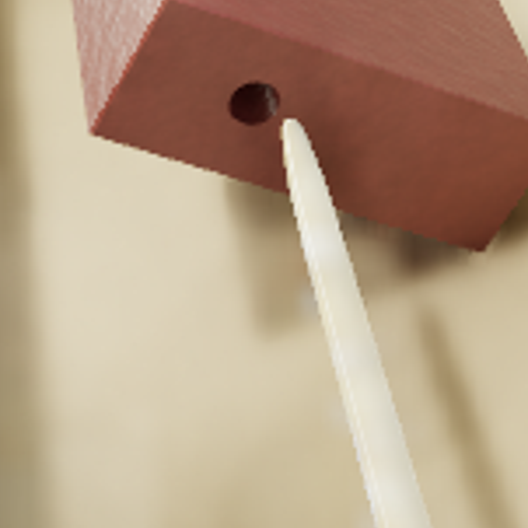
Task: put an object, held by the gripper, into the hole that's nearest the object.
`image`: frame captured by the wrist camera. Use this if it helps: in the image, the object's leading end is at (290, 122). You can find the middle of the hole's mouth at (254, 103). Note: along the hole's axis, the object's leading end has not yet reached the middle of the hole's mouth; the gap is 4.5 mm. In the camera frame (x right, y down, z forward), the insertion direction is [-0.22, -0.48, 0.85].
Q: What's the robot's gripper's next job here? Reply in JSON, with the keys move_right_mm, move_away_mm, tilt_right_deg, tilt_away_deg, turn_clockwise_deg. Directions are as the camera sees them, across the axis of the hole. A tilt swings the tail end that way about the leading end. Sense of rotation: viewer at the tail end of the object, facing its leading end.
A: {"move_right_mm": -4.4, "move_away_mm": -2.0, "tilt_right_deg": 0, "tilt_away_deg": 0, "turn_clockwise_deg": 0}
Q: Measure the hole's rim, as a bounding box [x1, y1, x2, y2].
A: [228, 82, 280, 124]
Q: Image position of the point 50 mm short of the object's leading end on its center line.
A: (354, 356)
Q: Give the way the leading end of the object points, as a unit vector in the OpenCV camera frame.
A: [-0.22, -0.48, 0.85]
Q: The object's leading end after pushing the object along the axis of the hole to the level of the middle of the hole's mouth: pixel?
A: (285, 105)
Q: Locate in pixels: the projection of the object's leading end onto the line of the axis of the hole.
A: (259, 120)
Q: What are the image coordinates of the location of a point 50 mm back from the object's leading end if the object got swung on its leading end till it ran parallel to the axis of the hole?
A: (357, 356)
